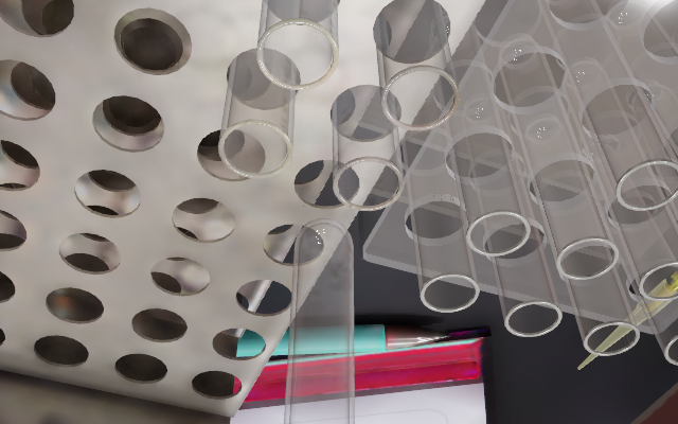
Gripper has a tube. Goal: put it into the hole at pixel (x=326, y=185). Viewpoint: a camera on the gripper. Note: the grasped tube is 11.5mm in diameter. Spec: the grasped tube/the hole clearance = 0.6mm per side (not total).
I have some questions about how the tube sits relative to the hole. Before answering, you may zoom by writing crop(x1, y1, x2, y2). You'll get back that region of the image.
crop(150, 134, 440, 424)
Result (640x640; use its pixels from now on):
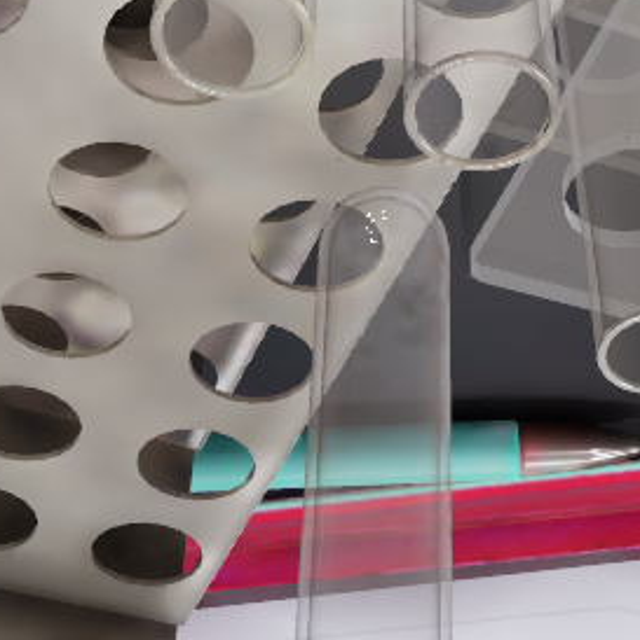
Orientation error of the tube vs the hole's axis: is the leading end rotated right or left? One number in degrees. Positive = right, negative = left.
1
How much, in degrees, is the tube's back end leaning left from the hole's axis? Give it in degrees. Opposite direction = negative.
1
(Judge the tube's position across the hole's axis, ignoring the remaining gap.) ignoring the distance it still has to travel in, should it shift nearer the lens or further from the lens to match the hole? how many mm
nearer the lens, 9 mm
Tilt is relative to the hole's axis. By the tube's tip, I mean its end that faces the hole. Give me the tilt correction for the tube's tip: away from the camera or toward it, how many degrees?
Away from the camera, 3°
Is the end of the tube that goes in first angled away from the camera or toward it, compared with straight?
toward
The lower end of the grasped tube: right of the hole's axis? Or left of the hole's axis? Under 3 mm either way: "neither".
neither
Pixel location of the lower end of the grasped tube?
[385, 202]
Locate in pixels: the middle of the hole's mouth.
[390, 113]
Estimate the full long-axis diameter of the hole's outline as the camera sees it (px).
146 px
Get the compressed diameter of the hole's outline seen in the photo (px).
107 px
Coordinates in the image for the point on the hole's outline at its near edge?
[390, 57]
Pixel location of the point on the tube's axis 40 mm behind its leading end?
[374, 597]
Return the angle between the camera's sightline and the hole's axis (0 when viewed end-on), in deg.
42°
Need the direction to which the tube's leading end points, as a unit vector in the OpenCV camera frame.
[0.01, -0.73, 0.68]
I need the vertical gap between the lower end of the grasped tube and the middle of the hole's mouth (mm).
2 mm
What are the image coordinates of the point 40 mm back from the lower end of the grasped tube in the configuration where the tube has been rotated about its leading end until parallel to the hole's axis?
[386, 581]
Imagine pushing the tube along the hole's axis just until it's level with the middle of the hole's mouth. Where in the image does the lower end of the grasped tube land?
[385, 186]
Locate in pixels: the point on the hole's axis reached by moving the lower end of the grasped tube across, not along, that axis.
[390, 129]
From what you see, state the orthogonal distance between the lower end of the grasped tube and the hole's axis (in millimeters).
9 mm
